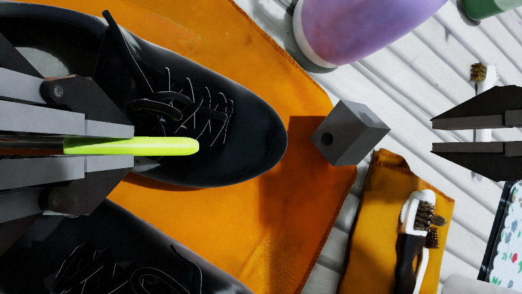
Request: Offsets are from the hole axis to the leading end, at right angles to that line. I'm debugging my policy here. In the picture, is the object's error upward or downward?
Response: Downward

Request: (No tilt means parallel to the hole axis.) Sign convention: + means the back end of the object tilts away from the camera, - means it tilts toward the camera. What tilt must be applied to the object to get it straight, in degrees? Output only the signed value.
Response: -14

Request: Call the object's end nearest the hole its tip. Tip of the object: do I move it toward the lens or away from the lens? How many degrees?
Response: Away from the lens, 14°

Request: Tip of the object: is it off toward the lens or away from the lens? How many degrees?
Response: Toward the lens, 14°

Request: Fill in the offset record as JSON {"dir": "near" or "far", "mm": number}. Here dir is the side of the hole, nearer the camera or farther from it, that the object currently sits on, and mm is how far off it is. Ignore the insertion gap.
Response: {"dir": "near", "mm": 3.4}
